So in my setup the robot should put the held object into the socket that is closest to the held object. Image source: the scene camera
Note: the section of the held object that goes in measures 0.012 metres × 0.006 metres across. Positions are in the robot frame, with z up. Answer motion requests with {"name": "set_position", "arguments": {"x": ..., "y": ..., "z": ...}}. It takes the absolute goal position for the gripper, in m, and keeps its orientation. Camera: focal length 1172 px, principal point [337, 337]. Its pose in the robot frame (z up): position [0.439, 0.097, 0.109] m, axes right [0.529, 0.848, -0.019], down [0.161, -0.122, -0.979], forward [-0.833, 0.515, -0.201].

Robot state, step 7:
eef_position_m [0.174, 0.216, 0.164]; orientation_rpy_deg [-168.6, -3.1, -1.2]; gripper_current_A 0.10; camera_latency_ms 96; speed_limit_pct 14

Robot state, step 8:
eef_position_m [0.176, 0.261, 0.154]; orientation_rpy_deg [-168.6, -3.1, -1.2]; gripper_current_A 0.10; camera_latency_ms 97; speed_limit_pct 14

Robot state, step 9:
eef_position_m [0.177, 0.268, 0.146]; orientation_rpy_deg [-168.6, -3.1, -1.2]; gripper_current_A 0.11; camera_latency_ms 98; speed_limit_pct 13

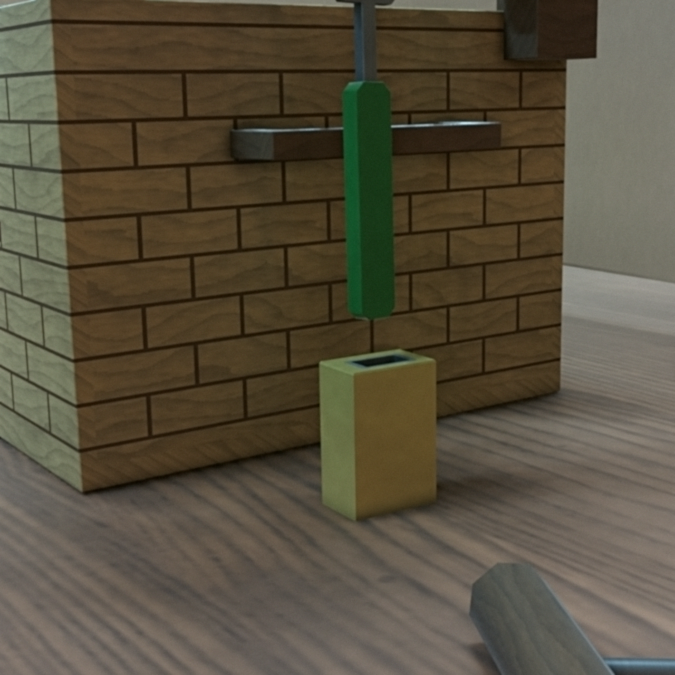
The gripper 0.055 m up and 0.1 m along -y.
{"name": "set_position", "arguments": {"x": 0.177, "y": 0.168, "z": 0.201}}
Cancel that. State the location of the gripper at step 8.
[0.176, 0.261, 0.154]
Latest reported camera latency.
98 ms
